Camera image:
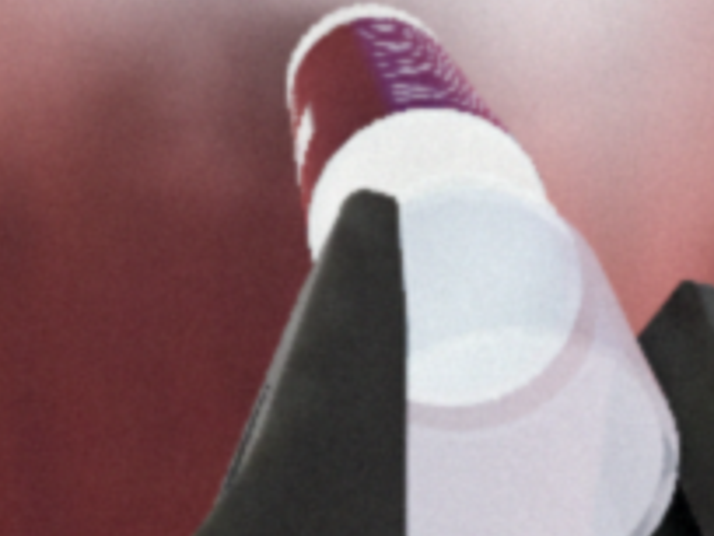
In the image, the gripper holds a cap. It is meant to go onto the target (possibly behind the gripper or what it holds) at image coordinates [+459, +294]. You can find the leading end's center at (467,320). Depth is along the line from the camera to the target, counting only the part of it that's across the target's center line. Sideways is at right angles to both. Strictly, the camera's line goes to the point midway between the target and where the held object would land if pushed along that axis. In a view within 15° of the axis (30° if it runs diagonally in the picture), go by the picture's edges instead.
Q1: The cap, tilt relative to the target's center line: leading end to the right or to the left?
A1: right
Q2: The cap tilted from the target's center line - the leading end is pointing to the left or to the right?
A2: right
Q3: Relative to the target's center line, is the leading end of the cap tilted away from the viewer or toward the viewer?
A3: toward
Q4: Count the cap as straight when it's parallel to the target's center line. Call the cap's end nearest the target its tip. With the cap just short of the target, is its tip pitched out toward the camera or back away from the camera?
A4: Out toward the camera
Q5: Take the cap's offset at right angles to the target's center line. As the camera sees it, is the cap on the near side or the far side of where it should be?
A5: the far side
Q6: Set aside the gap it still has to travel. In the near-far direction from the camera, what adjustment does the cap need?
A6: Move it nearer the camera.
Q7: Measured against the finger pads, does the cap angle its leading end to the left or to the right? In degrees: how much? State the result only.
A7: 0°
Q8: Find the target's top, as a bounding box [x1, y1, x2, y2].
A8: [331, 171, 583, 408]
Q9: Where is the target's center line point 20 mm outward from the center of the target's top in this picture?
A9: (502,389)
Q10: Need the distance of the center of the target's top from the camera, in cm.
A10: 11.8 cm
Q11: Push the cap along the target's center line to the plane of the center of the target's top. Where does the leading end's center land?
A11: (463,311)
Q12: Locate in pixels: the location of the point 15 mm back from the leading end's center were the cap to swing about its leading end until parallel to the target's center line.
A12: (499,393)
